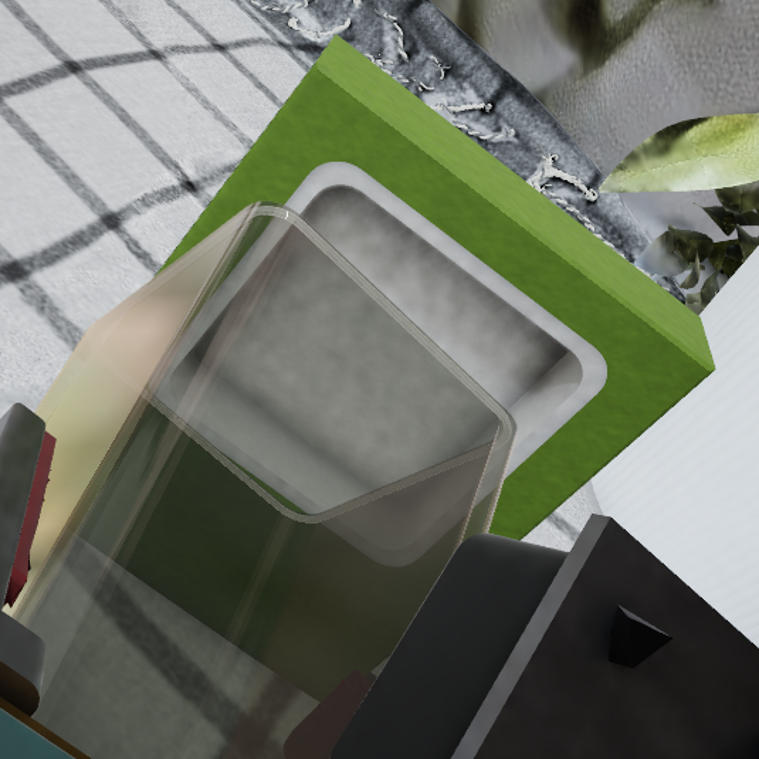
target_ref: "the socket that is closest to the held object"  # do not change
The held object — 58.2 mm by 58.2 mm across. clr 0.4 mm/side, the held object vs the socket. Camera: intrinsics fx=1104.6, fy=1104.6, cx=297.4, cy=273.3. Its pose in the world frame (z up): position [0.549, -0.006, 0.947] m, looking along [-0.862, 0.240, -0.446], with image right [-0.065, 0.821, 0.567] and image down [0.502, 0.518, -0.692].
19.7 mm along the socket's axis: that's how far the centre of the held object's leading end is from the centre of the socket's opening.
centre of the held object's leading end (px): [290, 381]
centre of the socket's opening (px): [367, 381]
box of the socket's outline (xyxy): [158, 171, 597, 560]
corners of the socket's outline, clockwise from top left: [334, 171], [597, 370], [394, 560], [158, 390]
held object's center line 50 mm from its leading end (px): [171, 636]
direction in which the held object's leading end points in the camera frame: [0.32, -0.63, 0.70]
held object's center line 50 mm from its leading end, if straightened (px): [215, 577]

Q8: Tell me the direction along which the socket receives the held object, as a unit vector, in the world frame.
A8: [-0.99, 0.15, 0.00]

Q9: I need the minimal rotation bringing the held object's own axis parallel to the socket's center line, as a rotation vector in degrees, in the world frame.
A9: [-3, -18, -2]

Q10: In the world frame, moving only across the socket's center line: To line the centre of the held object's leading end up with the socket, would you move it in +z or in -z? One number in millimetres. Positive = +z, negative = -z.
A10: -2.0

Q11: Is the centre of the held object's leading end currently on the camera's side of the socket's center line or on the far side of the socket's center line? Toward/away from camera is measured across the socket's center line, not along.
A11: camera's side

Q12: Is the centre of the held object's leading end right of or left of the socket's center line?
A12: left

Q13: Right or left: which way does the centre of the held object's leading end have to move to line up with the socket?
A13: right

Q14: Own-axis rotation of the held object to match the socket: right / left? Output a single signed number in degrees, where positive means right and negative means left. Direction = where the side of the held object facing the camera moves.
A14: -10

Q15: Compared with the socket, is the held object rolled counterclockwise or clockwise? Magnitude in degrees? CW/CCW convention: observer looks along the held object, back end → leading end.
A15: clockwise, 10°

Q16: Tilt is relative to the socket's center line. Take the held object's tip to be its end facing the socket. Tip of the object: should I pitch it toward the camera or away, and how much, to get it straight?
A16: Away, 18°

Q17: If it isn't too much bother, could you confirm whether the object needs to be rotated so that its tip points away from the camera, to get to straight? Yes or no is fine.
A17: Yes

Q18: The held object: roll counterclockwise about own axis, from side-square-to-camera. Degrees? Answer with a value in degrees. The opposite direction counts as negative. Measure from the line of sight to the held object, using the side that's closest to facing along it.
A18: -25
